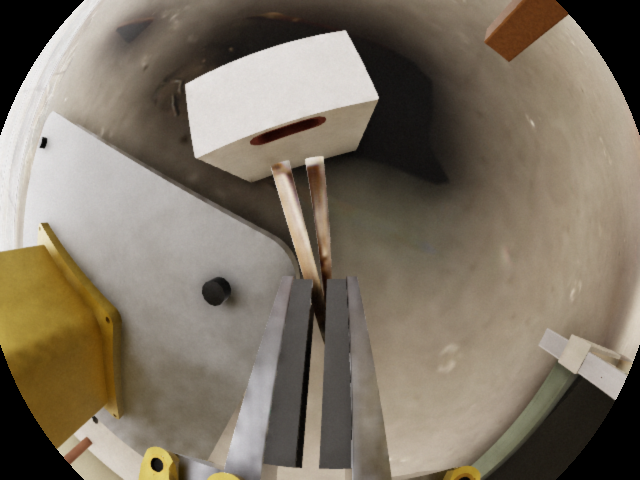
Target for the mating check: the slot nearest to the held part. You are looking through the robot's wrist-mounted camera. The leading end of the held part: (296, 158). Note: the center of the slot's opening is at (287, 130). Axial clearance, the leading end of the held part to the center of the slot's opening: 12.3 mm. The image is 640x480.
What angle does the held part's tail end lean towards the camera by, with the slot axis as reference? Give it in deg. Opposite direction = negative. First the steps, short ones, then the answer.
If it were straight, the held part would be seen about 74° from end-on
It's seen about 78° from end-on
Its tail end leans 78 - 74 = 4° further from the camera, so its leading end points nearer to the camera
Answer: -4
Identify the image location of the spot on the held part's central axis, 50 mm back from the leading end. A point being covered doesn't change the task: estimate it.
(319, 276)
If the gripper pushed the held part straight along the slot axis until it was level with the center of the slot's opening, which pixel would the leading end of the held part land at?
(288, 132)
